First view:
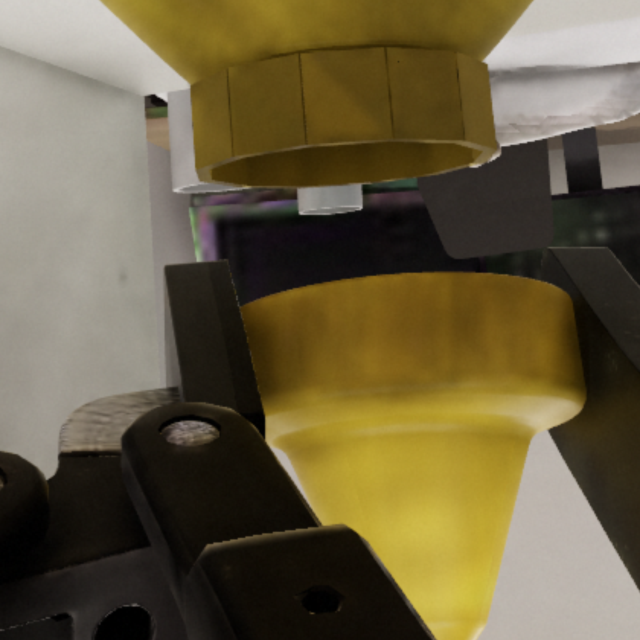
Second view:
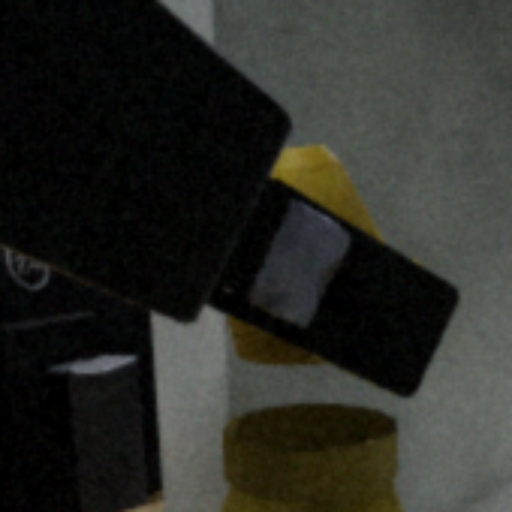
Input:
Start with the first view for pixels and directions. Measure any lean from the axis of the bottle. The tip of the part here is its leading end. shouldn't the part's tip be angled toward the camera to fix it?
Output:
yes

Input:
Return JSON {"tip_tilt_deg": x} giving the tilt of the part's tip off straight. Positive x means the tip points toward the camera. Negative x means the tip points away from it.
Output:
{"tip_tilt_deg": -10.2}

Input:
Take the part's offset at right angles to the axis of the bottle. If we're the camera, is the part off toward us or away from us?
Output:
away from us

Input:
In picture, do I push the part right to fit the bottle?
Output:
No
